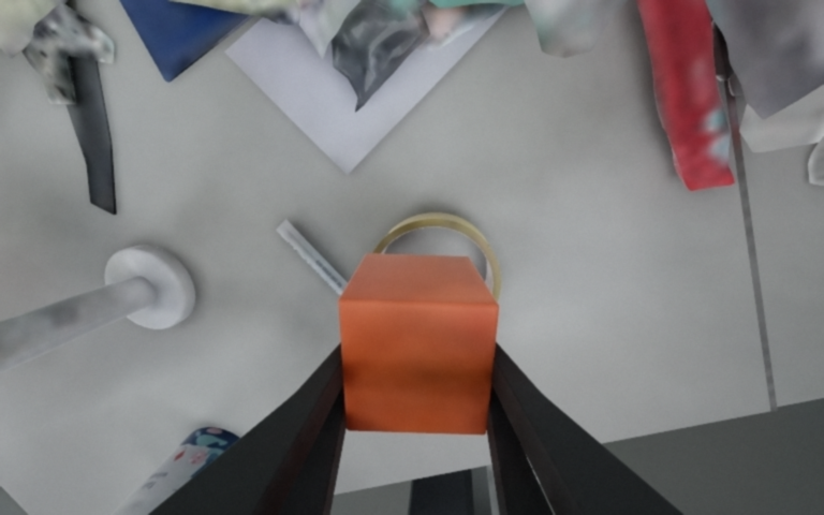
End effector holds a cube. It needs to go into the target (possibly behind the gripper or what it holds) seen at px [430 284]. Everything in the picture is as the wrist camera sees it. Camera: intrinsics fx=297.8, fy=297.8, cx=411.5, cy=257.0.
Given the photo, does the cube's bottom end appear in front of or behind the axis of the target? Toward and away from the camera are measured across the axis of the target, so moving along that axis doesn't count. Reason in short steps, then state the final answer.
Leading end at (415, 304), target at (430, 284)
Gap along the axis ≈ 48.9 mm
Pushed straight in, it lands at (424, 270)
Its miss has a component of 12.4 px toward the viewer
Scale that way ≈ 1.47 px/mm
Offset = 12.4 / 1.47 = 8.4 mm
Final answer: in front
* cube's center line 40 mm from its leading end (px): (414, 356)
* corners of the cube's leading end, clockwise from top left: (363, 252), (470, 255), (463, 351), (366, 349)
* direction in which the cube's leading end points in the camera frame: [0.02, -0.29, 0.96]
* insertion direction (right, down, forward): [0.12, -0.29, 0.95]
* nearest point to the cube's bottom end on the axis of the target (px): (423, 322)
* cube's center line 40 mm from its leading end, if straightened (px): (402, 355)
